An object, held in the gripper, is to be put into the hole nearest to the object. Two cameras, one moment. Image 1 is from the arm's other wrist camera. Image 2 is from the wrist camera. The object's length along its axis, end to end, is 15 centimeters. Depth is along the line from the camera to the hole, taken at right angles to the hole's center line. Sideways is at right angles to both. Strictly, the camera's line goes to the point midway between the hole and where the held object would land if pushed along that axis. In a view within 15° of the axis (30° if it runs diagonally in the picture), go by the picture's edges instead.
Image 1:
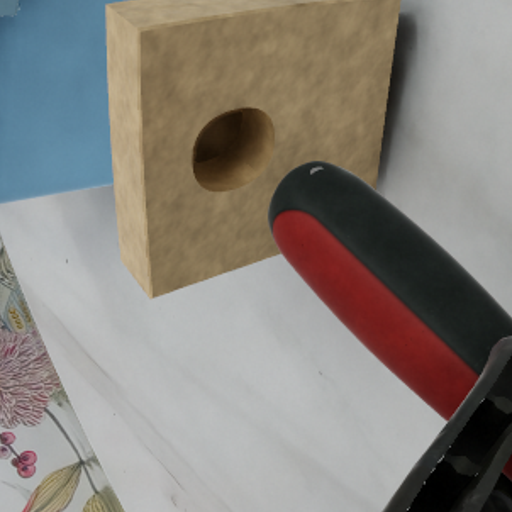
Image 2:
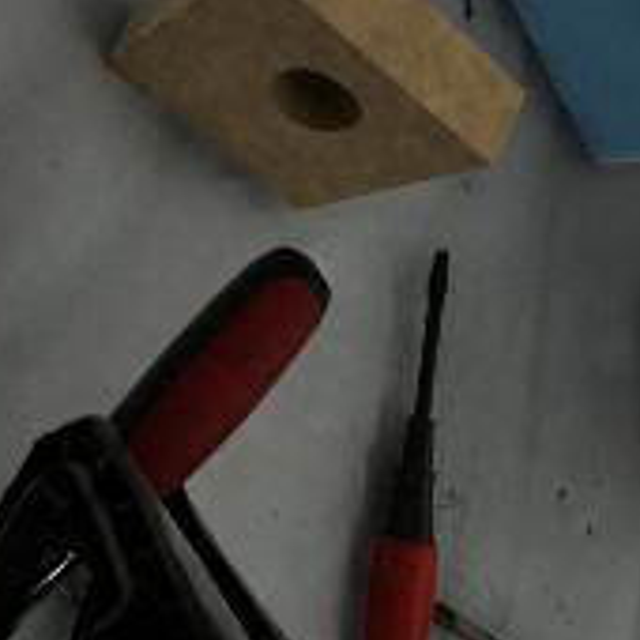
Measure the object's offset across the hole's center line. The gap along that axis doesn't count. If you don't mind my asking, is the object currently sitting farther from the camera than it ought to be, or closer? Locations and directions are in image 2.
closer

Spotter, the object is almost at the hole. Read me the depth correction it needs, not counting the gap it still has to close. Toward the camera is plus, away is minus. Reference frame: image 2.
-1.6 mm

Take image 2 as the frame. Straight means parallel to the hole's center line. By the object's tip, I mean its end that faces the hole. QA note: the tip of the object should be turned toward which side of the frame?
Left

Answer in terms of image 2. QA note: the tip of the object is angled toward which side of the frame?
Right

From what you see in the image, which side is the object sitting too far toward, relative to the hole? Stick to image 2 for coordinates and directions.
The right

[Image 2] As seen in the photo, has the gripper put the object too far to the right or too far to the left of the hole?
It has put it too far to the right.
